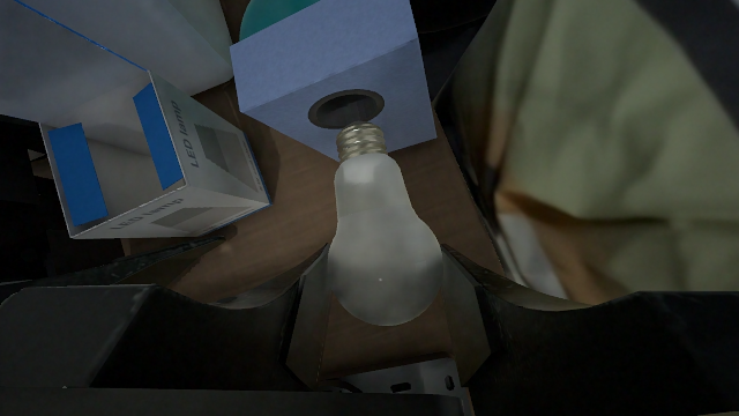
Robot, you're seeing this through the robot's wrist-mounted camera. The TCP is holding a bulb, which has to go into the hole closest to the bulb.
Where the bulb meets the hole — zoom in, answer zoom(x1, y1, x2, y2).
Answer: zoom(190, 50, 470, 330)
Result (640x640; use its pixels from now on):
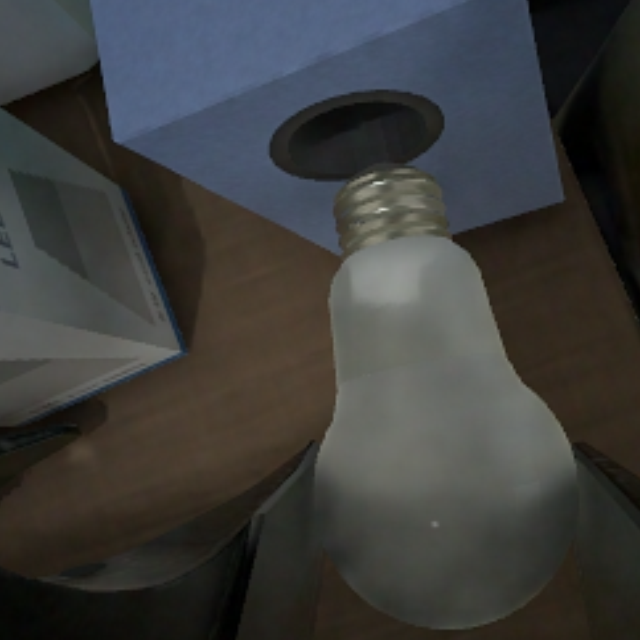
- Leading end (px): (381,170)
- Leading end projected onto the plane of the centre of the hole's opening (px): (379,162)
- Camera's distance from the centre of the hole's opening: 14.0 cm
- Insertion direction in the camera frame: [-0.21, -0.97, 0.11]
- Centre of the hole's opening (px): (357,141)
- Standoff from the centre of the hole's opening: 2 mm
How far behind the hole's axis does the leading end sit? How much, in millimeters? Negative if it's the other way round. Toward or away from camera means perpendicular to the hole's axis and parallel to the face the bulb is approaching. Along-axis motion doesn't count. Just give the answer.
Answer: 13
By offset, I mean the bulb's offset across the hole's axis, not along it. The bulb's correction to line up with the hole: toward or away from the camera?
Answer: Toward
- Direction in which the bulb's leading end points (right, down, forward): [-0.19, -0.97, 0.13]
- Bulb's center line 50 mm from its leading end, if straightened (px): (425,376)
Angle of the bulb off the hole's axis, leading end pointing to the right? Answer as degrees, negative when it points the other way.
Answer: 1
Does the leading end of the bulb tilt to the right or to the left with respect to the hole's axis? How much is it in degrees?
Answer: Right, 1°
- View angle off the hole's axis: 63°
